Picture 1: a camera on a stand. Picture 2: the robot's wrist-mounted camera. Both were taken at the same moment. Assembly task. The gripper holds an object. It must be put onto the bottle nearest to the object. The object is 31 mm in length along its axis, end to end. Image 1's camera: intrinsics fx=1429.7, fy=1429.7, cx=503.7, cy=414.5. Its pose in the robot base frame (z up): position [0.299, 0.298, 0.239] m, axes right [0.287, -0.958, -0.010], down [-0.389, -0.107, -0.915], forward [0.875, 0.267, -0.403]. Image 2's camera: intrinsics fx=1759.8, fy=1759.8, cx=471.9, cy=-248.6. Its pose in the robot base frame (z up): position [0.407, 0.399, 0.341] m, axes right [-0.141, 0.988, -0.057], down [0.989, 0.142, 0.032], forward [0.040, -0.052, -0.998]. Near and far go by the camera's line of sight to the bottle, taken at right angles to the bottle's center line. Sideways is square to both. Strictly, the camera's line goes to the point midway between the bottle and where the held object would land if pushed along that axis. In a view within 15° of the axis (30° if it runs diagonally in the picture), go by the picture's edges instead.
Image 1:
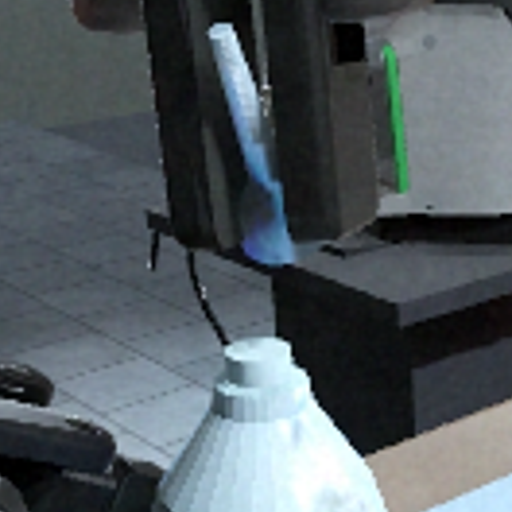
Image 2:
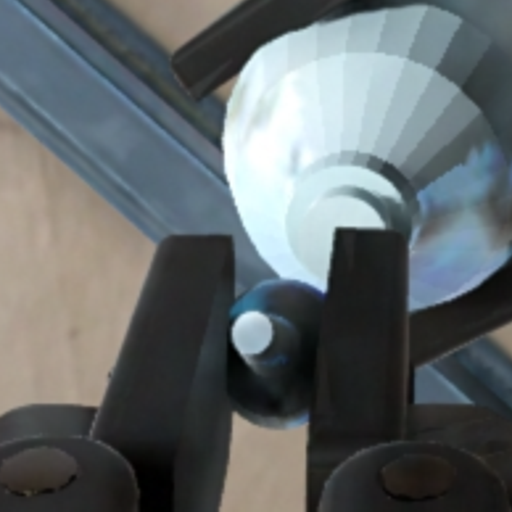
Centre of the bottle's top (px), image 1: (257, 349)
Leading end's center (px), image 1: (287, 232)
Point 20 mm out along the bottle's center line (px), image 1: (245, 207)
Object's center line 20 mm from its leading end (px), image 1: (248, 110)
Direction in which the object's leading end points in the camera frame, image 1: [0.14, 0.67, 0.73]
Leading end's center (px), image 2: (281, 352)
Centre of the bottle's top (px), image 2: (342, 240)
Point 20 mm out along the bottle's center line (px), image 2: (313, 310)
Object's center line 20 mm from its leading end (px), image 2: (261, 336)
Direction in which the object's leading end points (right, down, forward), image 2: [-0.02, 0.38, 0.92]
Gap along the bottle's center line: 15.0 mm
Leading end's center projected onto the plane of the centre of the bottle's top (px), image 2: (306, 296)
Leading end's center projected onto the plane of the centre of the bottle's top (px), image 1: (295, 336)

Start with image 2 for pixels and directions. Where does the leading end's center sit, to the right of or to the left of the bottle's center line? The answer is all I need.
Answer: Left

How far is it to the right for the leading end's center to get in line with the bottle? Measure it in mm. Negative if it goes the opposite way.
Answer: 1.1

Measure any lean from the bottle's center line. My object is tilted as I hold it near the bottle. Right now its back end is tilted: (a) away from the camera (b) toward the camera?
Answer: b

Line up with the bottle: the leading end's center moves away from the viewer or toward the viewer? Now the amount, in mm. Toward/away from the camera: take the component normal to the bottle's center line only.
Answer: 6.7 mm toward

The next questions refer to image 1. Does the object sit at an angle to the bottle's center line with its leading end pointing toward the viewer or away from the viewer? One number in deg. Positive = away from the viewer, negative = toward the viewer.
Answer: 22

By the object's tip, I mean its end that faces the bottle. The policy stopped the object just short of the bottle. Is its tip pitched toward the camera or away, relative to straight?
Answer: Its tip is pitched away from the camera.
